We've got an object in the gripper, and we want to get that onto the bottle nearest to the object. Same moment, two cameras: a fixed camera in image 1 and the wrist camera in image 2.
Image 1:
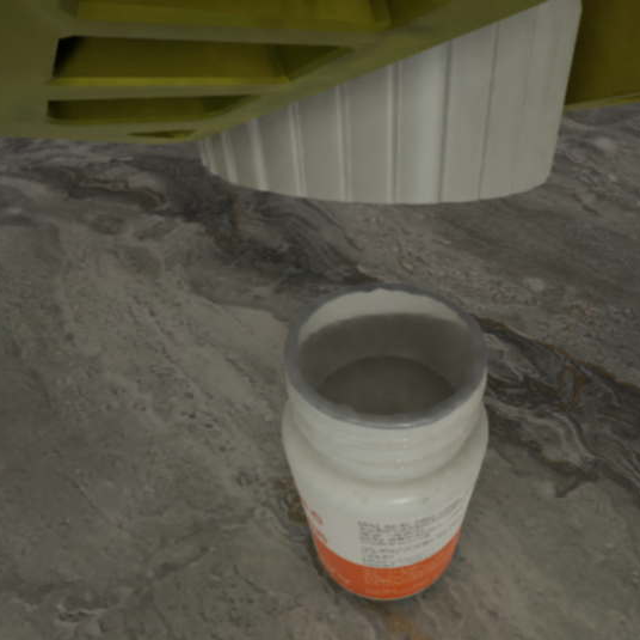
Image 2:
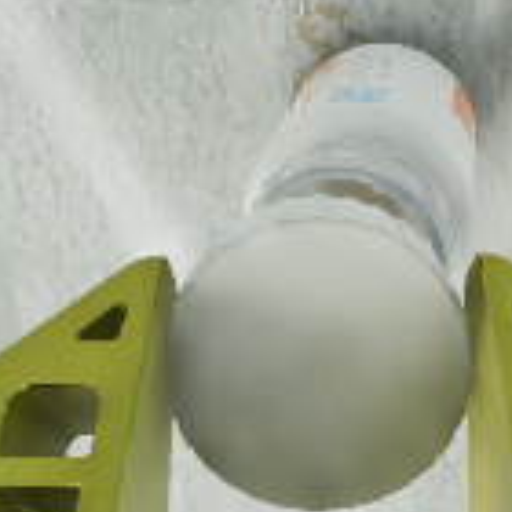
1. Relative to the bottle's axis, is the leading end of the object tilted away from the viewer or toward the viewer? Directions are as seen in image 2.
away
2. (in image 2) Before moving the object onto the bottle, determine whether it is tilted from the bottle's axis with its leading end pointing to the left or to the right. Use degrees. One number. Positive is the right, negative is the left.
-5
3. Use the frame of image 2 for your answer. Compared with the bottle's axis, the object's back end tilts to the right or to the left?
right
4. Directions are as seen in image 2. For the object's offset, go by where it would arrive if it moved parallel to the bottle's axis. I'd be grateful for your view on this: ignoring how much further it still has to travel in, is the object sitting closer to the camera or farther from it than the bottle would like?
closer
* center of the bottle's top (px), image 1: [386, 344]
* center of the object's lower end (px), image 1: [380, 159]
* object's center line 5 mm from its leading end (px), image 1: [379, 109]
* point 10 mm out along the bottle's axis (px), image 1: [387, 295]
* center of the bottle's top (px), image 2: [341, 266]
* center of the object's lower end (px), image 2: [318, 336]
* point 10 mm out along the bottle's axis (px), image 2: [333, 292]
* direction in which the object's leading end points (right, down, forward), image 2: [0.00, -0.24, 0.97]
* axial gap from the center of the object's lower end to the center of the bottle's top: 2.9 cm
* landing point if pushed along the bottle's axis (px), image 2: [343, 256]
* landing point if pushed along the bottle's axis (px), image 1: [381, 337]
